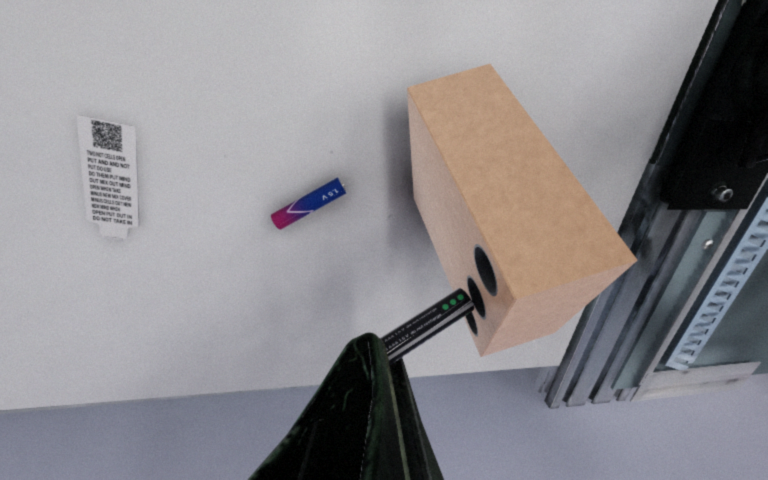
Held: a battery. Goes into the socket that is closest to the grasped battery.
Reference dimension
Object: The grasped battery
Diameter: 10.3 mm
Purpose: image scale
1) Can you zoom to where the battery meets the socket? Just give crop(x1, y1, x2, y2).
crop(340, 220, 510, 390)
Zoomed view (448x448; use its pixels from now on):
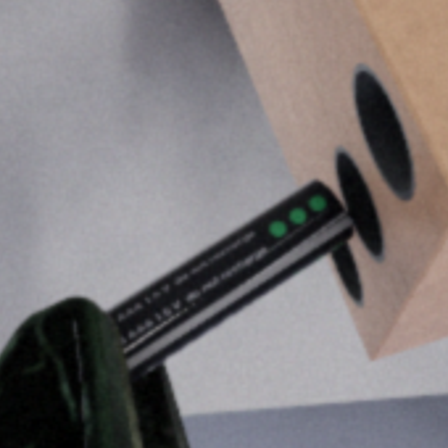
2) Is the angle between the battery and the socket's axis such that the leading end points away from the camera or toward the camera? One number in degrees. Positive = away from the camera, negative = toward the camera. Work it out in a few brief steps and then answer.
If it were straight, the battery would be seen about 78° from end-on
It's seen about 73° from end-on
Its back end leans 78 - 73 = 5° toward the camera, so its leading end points away from the camera
Final answer: 5
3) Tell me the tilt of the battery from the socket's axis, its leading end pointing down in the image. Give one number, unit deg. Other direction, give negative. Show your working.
Leading end at [334, 206]
30 mm back along its center line: [165, 315]
If it were straight, that would be at [143, 267]
The difference has a component of 52.3 px down in the image
At about 7.07 px/mm, that's 52.3 / 7.07 = 7.4 mm
Its back end leans asin(7.4 / 30) = 14° that way, so its leading end points up in the image
Final answer: -14
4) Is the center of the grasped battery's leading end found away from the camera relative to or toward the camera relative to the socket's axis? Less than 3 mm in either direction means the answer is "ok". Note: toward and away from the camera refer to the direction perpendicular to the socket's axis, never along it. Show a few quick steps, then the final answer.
Leading end at [334, 206], socket at [358, 203]
Gap along the axis ≈ 3.5 mm
Pushed straight in, it lands at [356, 199]
Its miss has a component of 0.2 px away from the camera
Scale that way ≈ 1.6 px/mm
Offset = 0.2 / 1.6 = 0.1 mm
Final answer: ok
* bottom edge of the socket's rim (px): [378, 256]
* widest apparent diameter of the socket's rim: 111 px
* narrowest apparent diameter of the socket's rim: 26 px
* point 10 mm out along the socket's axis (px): [295, 224]
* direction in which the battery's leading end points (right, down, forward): [0.85, -0.49, 0.18]
